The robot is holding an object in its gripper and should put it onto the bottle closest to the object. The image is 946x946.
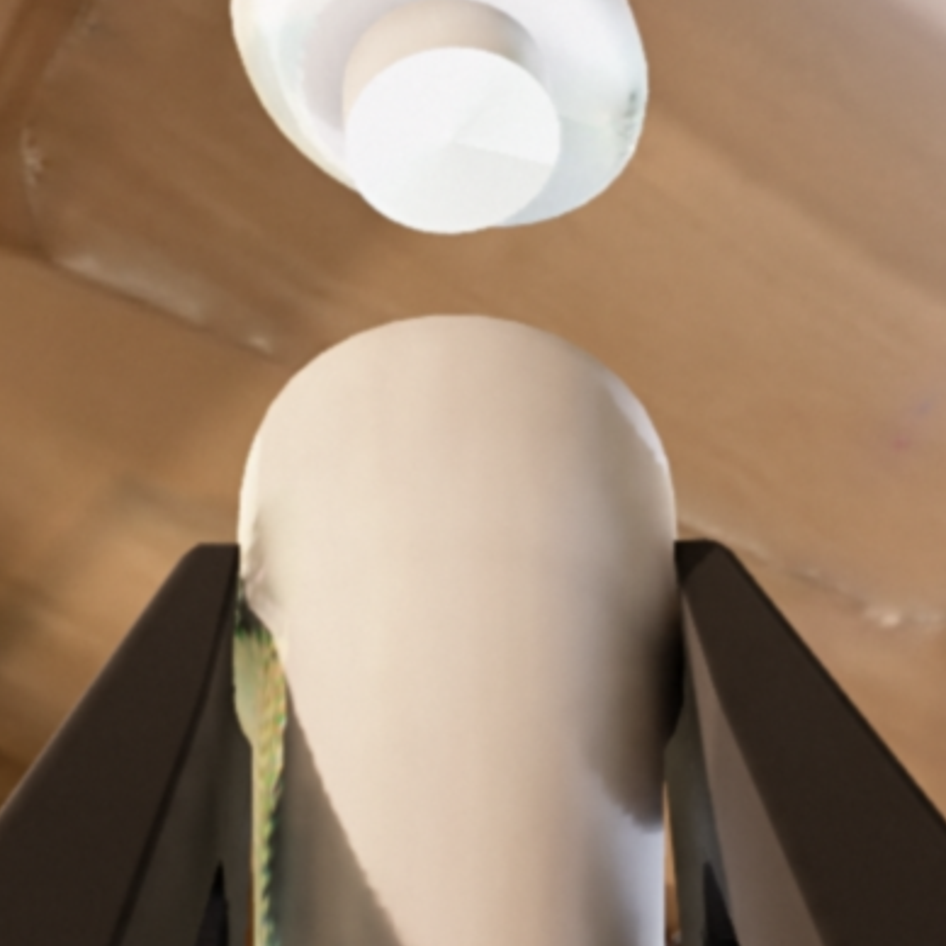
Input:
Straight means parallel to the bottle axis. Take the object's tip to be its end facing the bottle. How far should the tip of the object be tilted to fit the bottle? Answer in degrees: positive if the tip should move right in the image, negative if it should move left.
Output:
-4°
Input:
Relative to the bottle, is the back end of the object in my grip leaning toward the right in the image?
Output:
No
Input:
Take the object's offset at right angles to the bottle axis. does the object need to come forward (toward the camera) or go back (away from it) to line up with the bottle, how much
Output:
forward, 2.6 mm
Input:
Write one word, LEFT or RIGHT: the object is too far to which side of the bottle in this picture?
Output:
LEFT
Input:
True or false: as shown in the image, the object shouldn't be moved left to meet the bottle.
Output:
True
